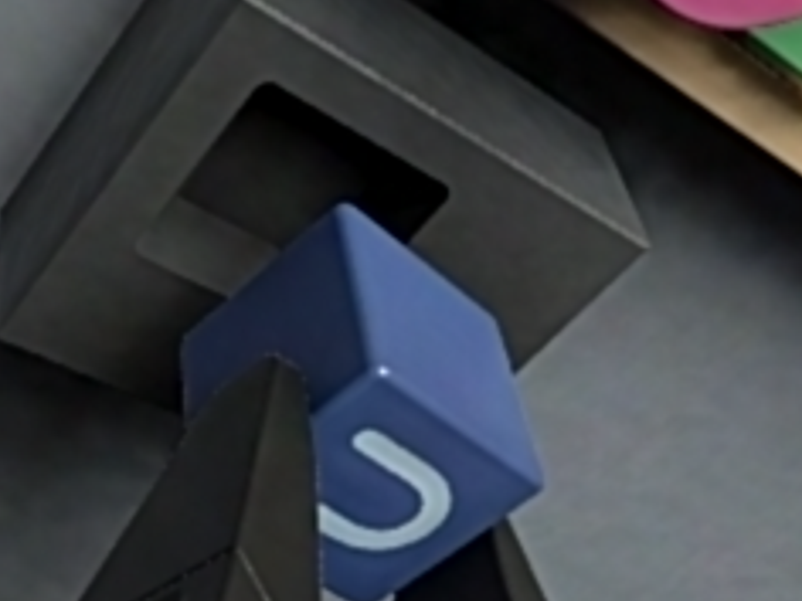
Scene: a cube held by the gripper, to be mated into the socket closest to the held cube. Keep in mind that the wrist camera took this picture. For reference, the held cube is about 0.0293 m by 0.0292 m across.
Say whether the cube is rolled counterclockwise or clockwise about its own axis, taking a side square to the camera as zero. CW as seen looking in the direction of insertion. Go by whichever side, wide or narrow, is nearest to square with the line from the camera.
Counterclockwise
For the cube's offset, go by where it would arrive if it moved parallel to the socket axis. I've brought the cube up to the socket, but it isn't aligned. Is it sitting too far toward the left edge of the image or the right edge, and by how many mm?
The right edge, 3 mm
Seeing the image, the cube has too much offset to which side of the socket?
The right
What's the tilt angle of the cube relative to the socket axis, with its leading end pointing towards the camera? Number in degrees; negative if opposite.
0
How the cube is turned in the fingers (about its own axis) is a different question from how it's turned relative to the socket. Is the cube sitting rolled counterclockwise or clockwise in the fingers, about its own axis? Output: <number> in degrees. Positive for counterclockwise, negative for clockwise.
-1
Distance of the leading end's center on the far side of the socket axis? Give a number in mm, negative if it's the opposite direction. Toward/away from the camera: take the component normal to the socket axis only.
8
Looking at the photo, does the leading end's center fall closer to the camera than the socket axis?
No
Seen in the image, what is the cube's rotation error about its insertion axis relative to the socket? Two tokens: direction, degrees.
clockwise 9
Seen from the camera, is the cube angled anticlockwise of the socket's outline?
No
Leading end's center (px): (339, 330)
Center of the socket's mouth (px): (293, 220)
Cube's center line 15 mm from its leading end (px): (355, 413)
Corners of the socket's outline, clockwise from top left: (263, 76), (456, 190), (317, 341), (130, 250)
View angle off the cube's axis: 42°
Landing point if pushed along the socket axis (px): (327, 264)
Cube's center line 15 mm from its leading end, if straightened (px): (354, 413)
